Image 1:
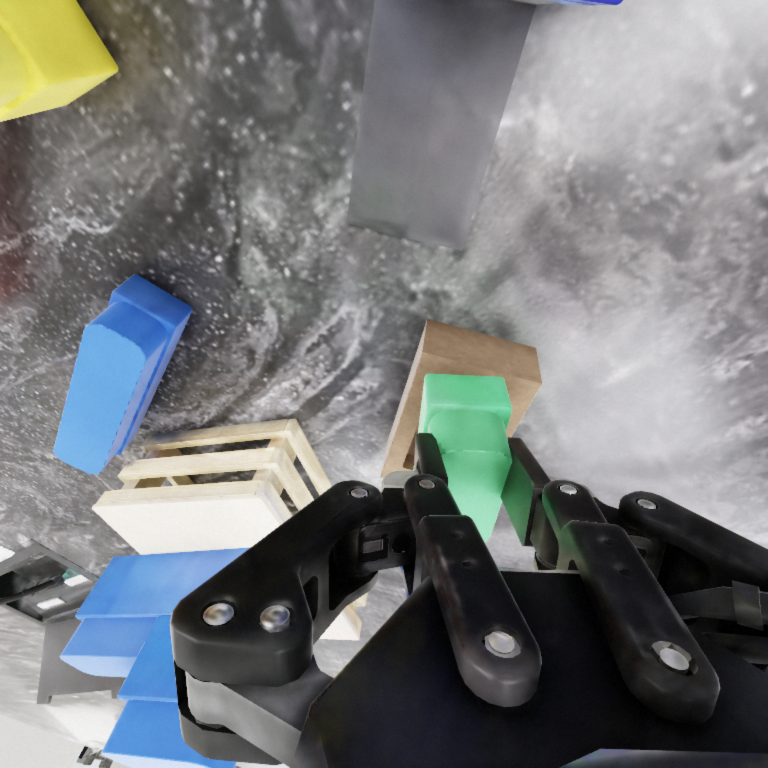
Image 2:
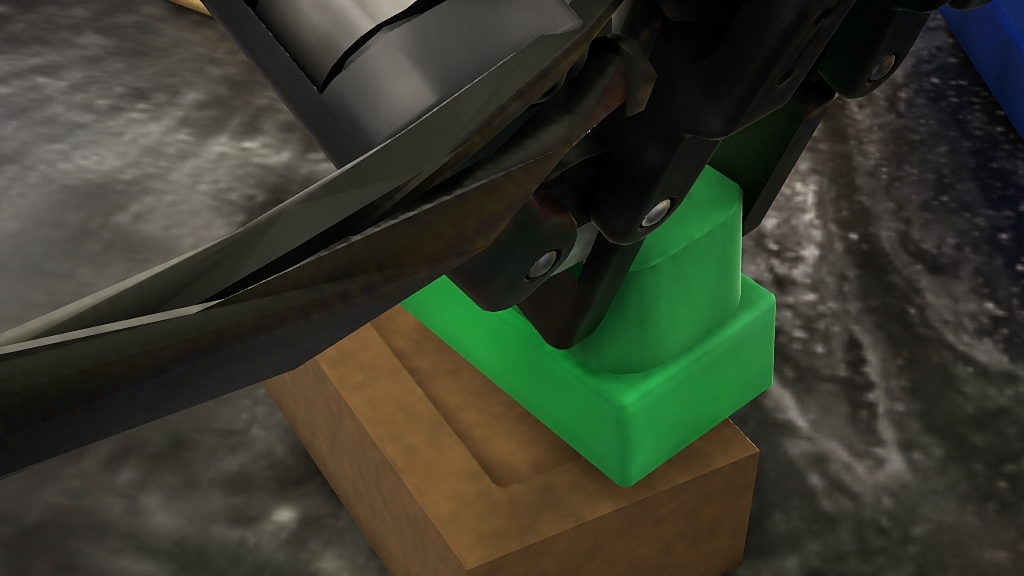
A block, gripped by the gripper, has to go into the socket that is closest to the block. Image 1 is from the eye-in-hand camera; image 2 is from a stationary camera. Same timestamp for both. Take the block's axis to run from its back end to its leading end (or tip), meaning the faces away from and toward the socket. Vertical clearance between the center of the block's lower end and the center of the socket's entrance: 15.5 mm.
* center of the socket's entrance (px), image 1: [448, 435]
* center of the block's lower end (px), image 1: [454, 430]
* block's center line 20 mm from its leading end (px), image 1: [458, 466]
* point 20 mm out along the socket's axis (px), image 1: [446, 466]
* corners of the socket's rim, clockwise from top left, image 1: [435, 378], [505, 397], [460, 482], [401, 467]
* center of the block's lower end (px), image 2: [563, 329]
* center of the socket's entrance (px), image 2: [489, 339]
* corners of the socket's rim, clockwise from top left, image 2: [325, 265], [482, 216], [671, 422], [498, 489]
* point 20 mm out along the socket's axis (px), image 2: [491, 247]
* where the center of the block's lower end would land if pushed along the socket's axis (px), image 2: [559, 400]
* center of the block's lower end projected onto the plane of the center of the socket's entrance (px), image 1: [455, 407]

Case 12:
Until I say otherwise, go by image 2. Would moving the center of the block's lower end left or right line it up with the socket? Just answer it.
left

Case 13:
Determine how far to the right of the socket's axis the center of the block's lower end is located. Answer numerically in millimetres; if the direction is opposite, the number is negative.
12.3

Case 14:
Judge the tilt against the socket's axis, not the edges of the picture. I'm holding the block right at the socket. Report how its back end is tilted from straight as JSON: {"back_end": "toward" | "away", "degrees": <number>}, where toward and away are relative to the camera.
{"back_end": "toward", "degrees": 4}

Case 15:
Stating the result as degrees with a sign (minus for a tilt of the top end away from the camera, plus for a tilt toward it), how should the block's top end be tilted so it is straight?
-4°

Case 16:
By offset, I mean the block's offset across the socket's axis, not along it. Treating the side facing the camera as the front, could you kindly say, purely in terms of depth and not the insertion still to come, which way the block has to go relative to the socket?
Toward the back

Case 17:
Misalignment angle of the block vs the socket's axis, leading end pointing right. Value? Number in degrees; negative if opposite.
6

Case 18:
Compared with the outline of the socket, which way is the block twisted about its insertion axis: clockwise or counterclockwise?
It's twisted counterclockwise.

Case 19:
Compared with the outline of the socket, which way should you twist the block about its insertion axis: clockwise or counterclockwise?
Twist it clockwise.

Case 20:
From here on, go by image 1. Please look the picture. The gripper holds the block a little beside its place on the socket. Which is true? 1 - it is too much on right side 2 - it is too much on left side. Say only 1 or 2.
1

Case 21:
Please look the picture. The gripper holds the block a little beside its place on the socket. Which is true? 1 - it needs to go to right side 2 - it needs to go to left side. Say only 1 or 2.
2
